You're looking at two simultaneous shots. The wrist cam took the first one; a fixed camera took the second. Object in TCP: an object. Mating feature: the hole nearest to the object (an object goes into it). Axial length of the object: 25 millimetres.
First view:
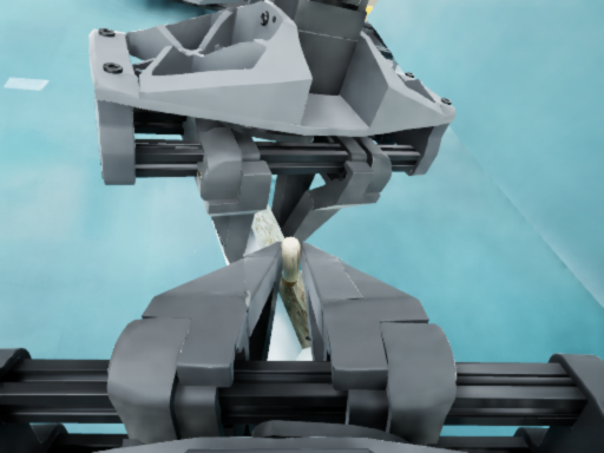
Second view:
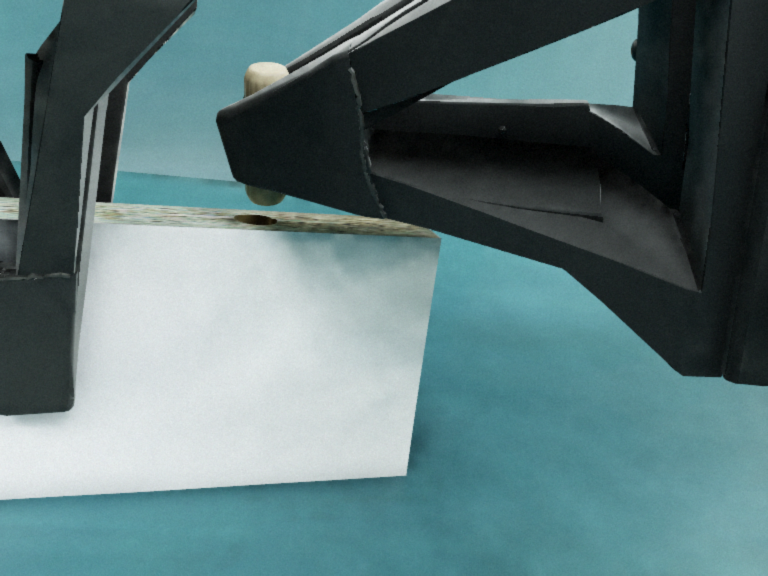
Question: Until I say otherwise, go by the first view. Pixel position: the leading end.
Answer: (291, 277)

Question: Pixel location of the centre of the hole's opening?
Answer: (289, 279)

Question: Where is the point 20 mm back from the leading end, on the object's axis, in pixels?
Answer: (290, 249)

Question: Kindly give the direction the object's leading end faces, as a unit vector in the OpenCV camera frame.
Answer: [-0.02, 0.70, 0.71]

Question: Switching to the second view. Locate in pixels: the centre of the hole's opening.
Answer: (255, 219)

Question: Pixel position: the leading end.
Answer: (266, 199)

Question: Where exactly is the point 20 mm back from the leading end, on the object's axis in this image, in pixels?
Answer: (267, 94)

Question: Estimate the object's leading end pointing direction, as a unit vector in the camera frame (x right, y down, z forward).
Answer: [-0.11, 0.82, 0.56]

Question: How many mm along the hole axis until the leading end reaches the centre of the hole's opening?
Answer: 4.3 mm

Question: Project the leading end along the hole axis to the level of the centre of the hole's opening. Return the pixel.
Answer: (265, 221)

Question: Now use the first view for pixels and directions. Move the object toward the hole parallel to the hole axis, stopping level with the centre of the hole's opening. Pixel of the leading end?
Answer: (288, 282)

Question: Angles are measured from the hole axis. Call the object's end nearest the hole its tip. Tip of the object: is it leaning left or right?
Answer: Right.

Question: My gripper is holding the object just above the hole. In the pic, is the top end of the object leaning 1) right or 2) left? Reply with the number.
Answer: 2

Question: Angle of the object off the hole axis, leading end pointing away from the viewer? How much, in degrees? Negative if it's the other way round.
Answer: 7

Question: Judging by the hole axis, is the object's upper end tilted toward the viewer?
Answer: Yes

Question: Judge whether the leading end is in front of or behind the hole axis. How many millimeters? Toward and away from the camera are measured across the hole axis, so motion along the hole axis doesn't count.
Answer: In front, 2.0 mm

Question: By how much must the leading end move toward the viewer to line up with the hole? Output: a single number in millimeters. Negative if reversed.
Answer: -2.0

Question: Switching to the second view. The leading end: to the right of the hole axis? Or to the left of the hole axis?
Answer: Right
